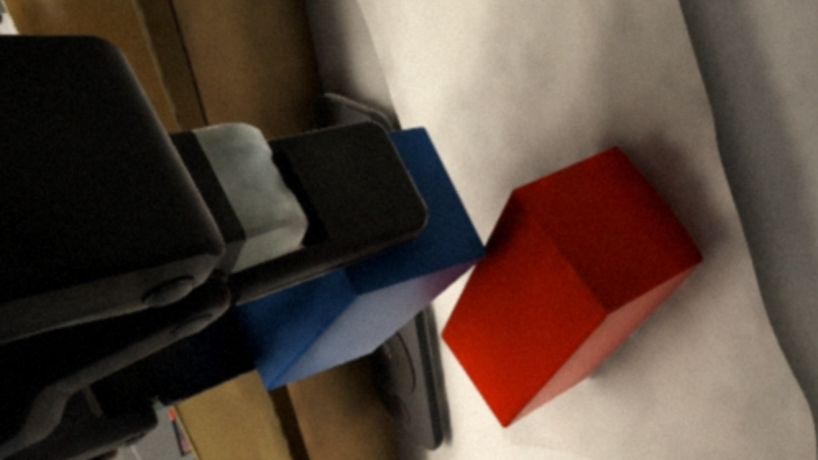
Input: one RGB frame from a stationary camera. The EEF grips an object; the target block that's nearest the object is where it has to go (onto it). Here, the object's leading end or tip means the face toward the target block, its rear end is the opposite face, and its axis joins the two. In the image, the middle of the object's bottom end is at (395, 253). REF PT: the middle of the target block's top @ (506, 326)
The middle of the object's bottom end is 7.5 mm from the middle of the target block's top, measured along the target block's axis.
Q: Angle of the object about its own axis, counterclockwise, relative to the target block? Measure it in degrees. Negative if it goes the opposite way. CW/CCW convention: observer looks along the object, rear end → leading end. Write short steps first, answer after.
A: Across its leading end, its midline runs from (369, 198) to (422, 310)
Matched to the target block, that would run from (365, 205) to (427, 305)
So it's rolled about 11° clockwise
So: -11
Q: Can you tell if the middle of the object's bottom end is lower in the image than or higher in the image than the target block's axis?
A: Higher
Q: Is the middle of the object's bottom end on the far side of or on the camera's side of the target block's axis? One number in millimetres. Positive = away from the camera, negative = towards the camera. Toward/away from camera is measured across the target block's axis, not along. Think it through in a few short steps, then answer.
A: Leading end at (395, 253), target block at (506, 326)
Gap along the axis ≈ 7.5 mm
Pushed straight on, it lands at (423, 241)
Its miss has a component of 37.2 px away from the camera
Scale that way ≈ 2.17 px/mm
Offset = 37.2 / 2.17 = 17.1 mm
So: +17.1
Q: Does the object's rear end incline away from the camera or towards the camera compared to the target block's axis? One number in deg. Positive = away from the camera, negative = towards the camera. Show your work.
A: Leading end at (395, 253)
10 mm back along its center line: (356, 264)
If it were straight, that would be at (356, 271)
The difference has a component of 2.4 px towards the camera
At about 1.69 px/mm, that's 2.4 / 1.69 = 1.4 mm
Its rear end leans asin(1.4 / 10) = 8° that way, so its leading end points away from the camera
So: -8
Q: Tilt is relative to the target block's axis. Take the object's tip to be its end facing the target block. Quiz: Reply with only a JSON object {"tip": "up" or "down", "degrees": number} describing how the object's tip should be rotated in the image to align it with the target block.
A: {"tip": "up", "degrees": 6}
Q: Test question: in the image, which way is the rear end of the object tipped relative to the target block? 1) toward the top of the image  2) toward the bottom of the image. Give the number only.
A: 1
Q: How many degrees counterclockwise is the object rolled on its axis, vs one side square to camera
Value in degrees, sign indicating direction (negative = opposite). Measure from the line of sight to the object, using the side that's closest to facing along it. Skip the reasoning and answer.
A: +17
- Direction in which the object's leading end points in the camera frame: [0.77, -0.26, 0.58]
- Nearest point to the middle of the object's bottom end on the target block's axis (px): (477, 342)
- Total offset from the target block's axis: 29.6 mm
